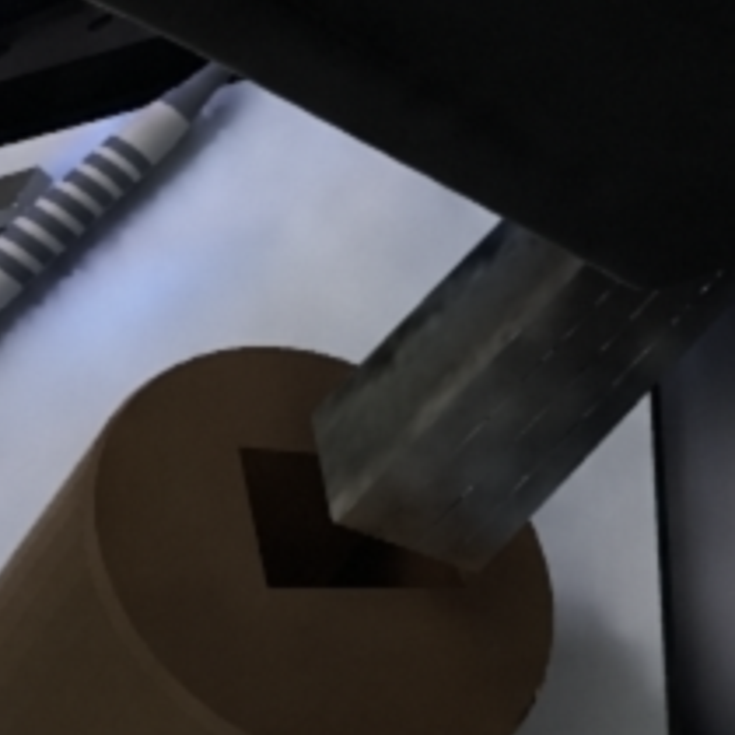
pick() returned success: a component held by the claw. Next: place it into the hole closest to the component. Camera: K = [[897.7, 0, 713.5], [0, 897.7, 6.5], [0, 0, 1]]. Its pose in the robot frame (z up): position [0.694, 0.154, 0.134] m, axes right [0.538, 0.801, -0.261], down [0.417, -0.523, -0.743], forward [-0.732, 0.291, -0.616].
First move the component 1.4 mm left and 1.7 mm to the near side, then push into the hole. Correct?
Not yet. That move goes the wrong way. Swing the component's rear end 8° left and 7° to the near side, pivoting on its leading end. Roll it 4° counterclockwise, as seen from its rear end. Shift the component 1.4 mm left and 1.7 mm to the far side. Then guide it straight in.
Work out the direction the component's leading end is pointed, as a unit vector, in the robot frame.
[-0.01, -0.96, -0.28]
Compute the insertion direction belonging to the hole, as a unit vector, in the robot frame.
[0.00, -0.89, -0.46]
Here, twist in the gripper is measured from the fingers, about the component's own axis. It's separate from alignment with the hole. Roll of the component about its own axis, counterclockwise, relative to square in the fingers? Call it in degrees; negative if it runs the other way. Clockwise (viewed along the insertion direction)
-2
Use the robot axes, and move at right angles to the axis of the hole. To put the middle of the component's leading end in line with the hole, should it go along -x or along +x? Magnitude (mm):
-x, 2.2 mm
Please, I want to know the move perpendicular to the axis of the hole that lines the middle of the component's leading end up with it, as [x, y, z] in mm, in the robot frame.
[-2.2, 0.1, -0.1]
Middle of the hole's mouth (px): (353, 518)
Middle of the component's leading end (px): (392, 496)
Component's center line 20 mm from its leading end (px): (585, 295)
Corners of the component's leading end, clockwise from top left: (307, 416), (442, 471), (476, 576), (327, 529)
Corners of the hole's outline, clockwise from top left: (237, 446), (419, 463), (465, 587), (263, 590)
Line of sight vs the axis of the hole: 54°
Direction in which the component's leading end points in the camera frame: [-0.70, 0.71, -0.10]
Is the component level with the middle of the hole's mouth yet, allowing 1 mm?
No
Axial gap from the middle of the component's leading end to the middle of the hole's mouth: 4.3 mm
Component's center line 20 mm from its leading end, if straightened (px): (550, 279)
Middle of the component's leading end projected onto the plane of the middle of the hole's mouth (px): (358, 543)
